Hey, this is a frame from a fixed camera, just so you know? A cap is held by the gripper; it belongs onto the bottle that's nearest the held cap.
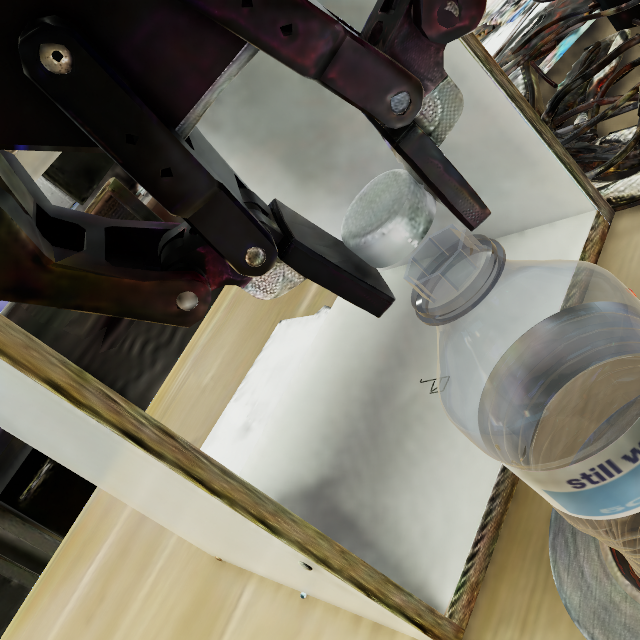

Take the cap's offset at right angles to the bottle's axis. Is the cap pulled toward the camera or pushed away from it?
pushed
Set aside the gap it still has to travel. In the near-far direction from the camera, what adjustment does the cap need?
Move it nearer the camera.
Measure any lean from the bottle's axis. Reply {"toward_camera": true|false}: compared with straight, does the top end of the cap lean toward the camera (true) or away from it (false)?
{"toward_camera": true}
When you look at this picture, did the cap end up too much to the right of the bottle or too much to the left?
left
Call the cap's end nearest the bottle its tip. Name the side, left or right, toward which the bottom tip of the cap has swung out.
right
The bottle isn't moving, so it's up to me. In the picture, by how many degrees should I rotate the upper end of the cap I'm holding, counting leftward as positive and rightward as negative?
-4°
